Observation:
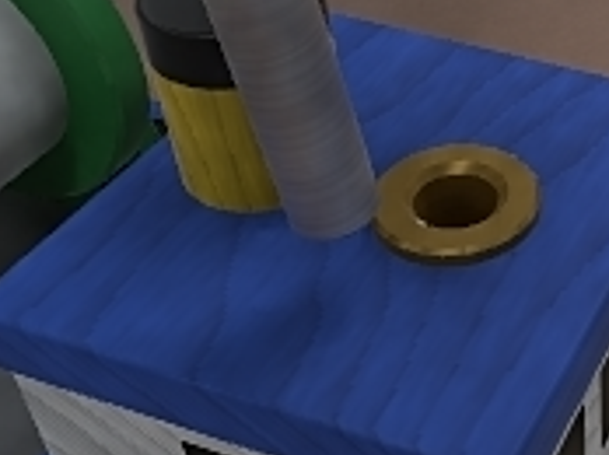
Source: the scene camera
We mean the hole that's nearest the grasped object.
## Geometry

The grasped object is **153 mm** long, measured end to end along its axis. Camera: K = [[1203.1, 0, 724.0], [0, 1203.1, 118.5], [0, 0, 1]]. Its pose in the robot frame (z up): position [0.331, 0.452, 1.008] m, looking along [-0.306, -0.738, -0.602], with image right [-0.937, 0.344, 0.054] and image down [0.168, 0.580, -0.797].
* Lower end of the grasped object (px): (340, 223)
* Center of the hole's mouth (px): (455, 193)
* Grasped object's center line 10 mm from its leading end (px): (310, 136)
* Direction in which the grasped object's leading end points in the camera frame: [0.07, 0.79, 0.61]
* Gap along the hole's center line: 5.9 mm
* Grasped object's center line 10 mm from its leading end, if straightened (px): (324, 135)
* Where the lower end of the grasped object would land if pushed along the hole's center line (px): (349, 270)

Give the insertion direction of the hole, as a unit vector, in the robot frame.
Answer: [0.00, 0.00, -1.00]

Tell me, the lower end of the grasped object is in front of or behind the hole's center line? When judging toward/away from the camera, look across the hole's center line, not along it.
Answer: In front

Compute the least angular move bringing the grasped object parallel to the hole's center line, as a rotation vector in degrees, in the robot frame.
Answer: [-2, -7, 0]

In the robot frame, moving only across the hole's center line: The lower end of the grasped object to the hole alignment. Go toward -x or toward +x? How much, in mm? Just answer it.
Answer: 11.2 mm -x

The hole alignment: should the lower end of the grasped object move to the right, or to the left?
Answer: Right

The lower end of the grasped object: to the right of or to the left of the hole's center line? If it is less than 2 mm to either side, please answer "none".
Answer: Left

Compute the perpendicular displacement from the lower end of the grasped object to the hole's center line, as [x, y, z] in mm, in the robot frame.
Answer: [-11.2, -8.1, 0.0]

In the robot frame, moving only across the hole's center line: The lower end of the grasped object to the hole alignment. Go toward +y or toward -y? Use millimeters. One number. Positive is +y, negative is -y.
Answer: -8.1

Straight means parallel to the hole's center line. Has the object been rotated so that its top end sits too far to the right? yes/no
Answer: no
